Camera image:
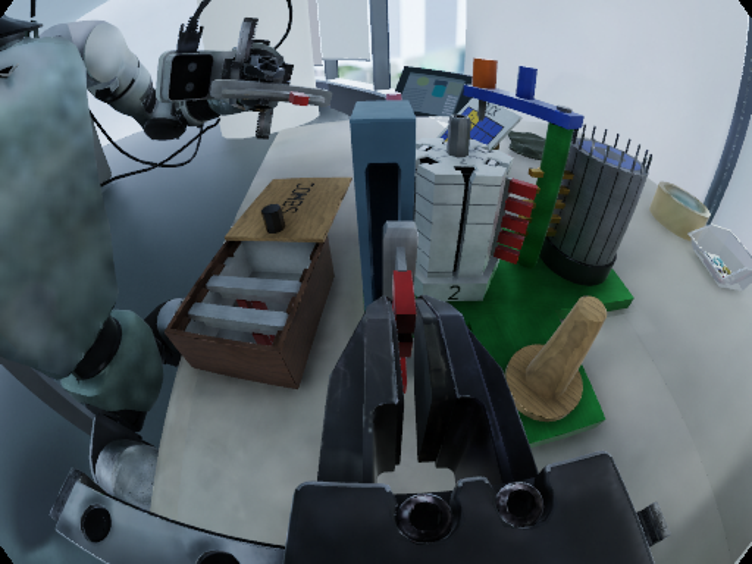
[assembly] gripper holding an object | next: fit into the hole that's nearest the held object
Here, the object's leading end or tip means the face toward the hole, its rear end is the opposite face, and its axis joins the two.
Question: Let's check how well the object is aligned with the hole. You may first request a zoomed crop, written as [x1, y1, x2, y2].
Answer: [170, 100, 510, 440]
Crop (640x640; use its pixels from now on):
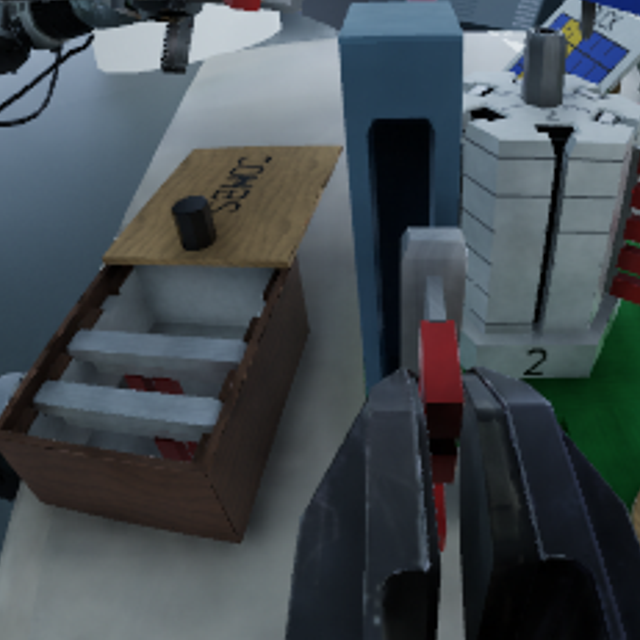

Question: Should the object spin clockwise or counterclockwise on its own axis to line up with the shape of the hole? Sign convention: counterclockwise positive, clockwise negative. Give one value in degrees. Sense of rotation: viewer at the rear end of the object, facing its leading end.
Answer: +1

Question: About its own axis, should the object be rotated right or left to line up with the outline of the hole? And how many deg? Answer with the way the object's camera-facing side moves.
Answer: 1° left

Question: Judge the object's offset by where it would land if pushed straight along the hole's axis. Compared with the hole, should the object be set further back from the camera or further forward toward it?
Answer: Further forward

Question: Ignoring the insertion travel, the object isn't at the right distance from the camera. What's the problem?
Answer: It's too far from the camera.
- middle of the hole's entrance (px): [404, 293]
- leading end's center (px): [426, 374]
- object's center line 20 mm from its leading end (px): [431, 443]
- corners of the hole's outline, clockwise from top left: [366, 119], [435, 118], [430, 412], [383, 413]
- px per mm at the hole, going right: 4.5

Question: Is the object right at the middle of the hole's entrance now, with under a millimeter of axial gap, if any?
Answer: no
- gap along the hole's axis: 7.9 mm
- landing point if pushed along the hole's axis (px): [425, 350]
